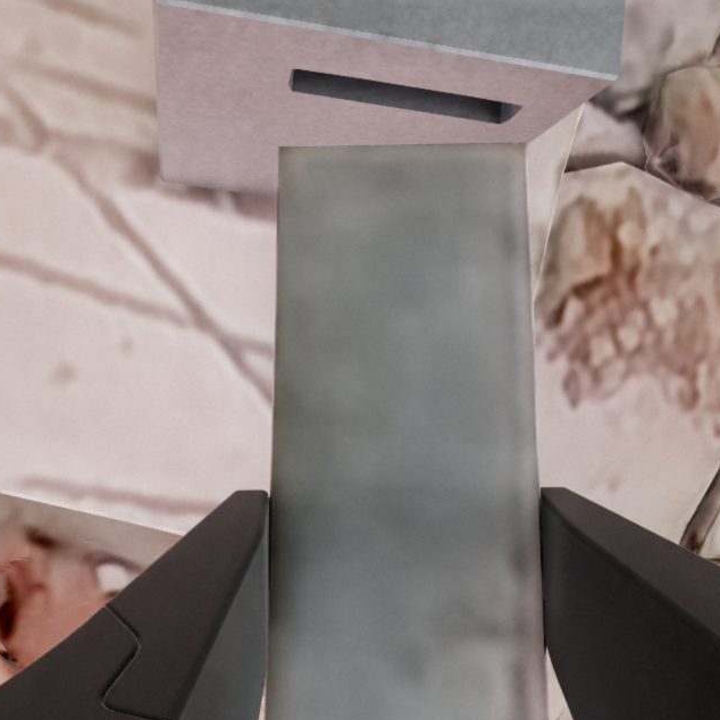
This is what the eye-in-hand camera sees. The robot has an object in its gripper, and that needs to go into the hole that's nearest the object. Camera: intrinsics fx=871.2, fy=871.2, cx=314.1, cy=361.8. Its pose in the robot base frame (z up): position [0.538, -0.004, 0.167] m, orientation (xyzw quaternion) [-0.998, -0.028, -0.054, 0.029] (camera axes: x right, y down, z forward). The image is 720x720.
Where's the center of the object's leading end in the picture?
(401, 149)
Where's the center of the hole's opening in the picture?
(403, 97)
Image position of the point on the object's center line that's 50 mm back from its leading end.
(405, 547)
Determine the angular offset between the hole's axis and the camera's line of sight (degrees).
69°
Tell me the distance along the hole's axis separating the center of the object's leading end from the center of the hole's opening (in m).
0.0093 m
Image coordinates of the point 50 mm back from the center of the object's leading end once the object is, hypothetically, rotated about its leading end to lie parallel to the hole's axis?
(364, 544)
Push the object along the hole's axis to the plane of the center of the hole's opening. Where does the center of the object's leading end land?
(408, 77)
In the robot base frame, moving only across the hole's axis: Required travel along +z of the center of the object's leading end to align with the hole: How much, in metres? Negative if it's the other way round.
-0.0068
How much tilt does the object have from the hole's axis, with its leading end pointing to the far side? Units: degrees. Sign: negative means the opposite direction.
1
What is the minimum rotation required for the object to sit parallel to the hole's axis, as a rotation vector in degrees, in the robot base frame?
[2, 0, -6]
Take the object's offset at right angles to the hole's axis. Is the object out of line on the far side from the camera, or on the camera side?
On the camera side, 6.9 mm.
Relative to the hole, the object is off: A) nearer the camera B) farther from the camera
A
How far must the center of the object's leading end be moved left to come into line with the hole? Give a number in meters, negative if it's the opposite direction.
0.0003
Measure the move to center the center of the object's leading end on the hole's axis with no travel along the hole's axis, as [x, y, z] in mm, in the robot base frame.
[0.9, 0.0, -6.8]
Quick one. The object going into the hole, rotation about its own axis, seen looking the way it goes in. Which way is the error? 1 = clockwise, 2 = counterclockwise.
2
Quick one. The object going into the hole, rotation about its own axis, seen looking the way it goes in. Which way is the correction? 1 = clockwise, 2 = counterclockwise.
1
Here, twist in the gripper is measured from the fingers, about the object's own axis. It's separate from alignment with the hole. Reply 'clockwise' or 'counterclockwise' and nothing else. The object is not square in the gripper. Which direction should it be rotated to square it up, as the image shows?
clockwise
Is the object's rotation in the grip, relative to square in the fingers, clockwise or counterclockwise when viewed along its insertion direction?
Counterclockwise
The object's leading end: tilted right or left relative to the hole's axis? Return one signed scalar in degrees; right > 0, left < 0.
-6
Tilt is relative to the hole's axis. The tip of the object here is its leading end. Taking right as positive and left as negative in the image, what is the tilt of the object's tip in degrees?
-6°
